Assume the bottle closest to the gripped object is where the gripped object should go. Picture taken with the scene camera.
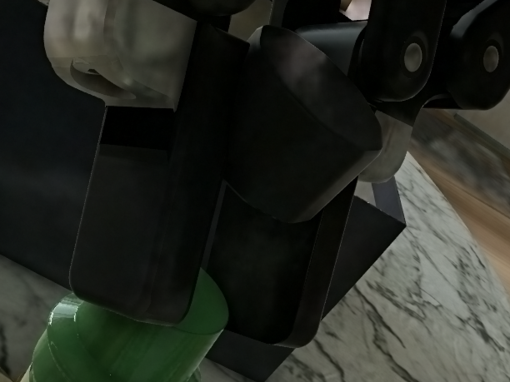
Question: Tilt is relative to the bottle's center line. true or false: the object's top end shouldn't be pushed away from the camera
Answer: false
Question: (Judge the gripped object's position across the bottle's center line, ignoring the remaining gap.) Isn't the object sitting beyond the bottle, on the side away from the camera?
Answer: Yes
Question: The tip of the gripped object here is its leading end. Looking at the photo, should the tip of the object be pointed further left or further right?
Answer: It should be pointed further right.
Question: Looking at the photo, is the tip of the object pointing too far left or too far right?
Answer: It's pointing too far left.
